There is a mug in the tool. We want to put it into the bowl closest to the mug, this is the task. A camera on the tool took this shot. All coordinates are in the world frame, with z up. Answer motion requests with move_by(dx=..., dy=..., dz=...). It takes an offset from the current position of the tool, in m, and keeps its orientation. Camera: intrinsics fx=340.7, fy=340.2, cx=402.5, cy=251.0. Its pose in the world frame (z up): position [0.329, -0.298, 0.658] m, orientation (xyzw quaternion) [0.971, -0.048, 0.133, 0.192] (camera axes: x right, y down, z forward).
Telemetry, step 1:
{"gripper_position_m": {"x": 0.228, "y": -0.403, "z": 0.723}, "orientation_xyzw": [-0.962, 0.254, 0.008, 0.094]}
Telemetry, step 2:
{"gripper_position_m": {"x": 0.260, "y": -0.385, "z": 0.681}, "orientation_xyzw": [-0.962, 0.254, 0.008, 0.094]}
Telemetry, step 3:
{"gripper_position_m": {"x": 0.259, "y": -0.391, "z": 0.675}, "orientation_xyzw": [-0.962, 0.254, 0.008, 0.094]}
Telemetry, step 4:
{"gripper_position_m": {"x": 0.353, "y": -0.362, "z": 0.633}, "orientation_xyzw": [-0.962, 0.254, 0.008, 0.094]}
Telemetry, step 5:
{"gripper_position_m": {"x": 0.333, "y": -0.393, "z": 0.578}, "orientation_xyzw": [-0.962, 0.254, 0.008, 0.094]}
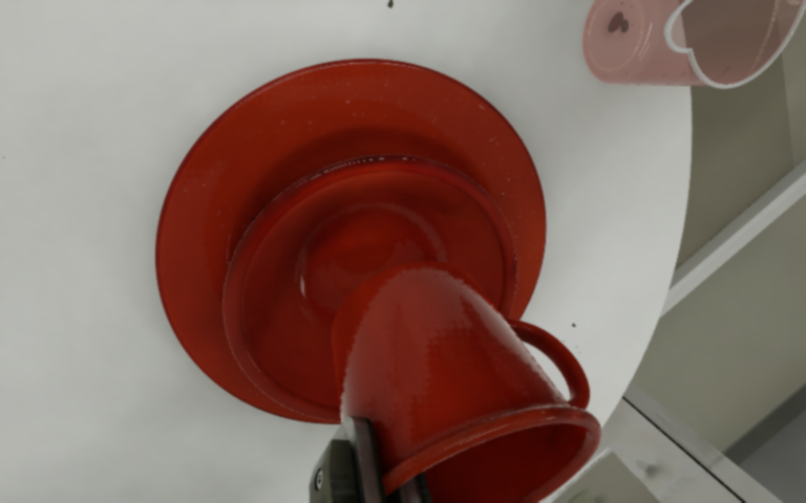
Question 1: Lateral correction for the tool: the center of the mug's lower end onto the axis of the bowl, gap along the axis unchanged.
move_by(dx=-0.006, dy=-0.001, dz=0.000)
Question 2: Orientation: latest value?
[-0.962, 0.254, 0.008, 0.094]
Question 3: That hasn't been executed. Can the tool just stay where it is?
move_by(dx=0.000, dy=0.000, dz=0.000)
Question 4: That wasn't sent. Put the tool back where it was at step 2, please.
move_by(dx=-0.073, dy=0.008, dz=0.103)
